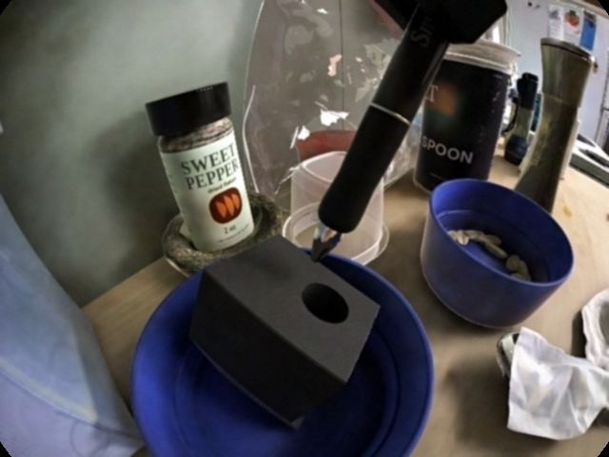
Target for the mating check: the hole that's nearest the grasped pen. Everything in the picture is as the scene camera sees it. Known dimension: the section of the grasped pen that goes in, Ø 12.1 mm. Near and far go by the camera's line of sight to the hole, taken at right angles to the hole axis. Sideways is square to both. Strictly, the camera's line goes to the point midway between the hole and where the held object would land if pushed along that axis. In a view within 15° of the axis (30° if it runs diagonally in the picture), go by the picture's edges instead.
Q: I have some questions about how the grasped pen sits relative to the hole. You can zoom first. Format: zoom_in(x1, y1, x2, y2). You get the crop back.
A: zoom_in(160, 130, 420, 390)
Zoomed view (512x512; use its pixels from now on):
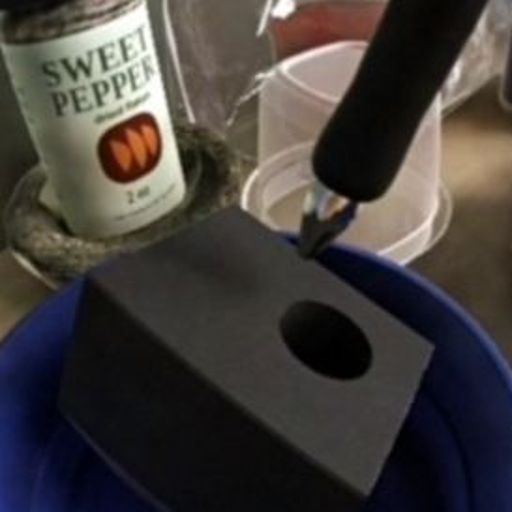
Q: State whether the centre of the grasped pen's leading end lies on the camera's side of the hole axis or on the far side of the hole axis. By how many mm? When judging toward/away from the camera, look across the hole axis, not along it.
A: Far side, 0.9 mm
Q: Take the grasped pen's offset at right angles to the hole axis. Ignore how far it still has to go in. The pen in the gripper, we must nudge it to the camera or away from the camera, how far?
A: To the camera, 0.9 mm.
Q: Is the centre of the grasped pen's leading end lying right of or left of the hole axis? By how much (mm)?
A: Left, 10.2 mm
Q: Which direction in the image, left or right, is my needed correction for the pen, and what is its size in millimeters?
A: Right, 10.2 mm
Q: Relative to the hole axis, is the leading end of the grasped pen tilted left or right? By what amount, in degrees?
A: Right, 1°
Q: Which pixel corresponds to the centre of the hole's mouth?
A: (327, 338)
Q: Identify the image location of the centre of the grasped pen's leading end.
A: (304, 255)
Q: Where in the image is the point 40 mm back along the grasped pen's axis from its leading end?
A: (431, 13)
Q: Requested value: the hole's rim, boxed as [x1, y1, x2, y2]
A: [279, 300, 372, 380]
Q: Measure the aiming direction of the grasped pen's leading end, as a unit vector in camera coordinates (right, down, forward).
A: [-0.38, 0.80, 0.46]
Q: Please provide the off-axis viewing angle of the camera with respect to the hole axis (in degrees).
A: 52°
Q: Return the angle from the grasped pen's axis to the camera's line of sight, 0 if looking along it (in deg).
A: 57°
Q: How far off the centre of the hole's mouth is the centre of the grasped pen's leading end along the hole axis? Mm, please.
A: 10.5 mm
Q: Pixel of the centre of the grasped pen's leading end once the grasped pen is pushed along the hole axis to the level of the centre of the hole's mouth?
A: (276, 301)
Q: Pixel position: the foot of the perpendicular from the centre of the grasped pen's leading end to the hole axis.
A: (359, 293)
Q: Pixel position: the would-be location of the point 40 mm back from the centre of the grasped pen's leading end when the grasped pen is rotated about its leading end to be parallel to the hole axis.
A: (439, 17)
